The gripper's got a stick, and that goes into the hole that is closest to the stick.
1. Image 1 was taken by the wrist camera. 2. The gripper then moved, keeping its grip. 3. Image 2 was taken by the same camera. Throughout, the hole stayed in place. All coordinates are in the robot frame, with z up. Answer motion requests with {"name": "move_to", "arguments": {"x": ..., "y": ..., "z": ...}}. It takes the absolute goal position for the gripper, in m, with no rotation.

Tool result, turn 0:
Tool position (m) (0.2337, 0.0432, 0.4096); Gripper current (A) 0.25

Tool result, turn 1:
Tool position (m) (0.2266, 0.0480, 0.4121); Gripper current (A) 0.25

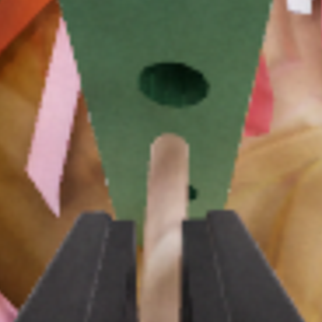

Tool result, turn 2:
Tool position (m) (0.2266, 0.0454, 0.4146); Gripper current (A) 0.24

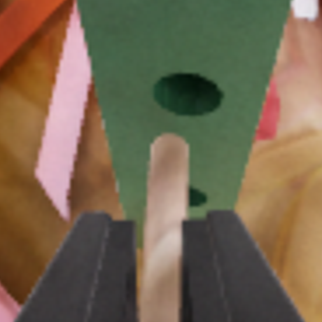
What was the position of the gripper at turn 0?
(0.2337, 0.0432, 0.4096)
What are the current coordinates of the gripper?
(0.2266, 0.0454, 0.4146)
